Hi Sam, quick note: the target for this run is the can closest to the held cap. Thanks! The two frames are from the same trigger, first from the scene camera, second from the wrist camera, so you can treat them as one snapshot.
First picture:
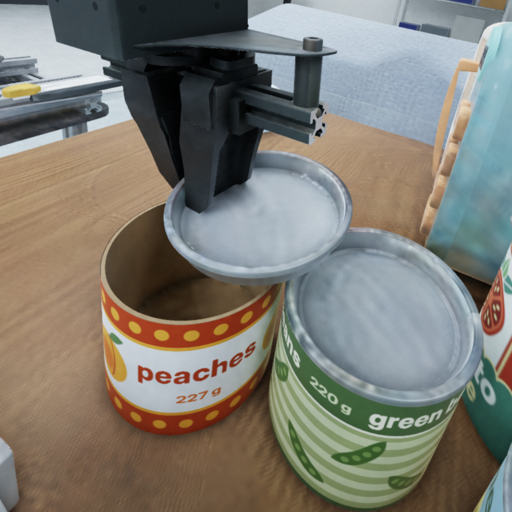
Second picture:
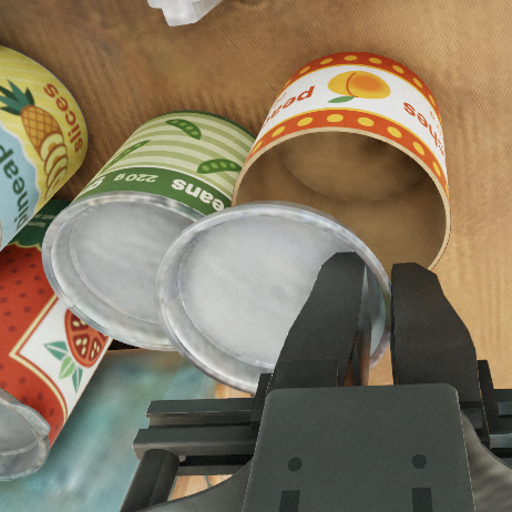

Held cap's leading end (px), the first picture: (262, 216)
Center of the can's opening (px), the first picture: (203, 244)
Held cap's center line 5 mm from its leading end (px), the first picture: (263, 206)
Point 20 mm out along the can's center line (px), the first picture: (206, 201)
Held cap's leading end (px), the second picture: (279, 289)
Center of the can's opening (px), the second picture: (339, 222)
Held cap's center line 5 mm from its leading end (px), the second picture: (276, 301)
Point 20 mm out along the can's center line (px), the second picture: (330, 270)
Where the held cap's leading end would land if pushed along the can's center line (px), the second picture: (290, 253)
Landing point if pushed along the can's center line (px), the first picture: (258, 247)

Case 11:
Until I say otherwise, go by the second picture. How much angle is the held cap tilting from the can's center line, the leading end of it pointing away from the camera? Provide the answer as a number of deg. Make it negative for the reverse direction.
6.4

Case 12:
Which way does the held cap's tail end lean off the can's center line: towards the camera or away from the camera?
Towards

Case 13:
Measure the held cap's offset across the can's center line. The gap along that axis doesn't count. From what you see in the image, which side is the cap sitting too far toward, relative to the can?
The left

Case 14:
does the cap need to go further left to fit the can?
no

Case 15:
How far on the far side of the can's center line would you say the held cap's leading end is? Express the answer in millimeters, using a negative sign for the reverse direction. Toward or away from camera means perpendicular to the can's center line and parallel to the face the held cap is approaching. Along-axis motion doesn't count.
16.9

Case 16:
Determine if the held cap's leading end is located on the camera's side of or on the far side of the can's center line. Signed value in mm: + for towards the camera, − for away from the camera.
-16.9

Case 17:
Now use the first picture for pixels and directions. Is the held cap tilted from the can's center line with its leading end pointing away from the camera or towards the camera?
Away

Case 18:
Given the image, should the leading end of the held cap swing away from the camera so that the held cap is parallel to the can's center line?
No
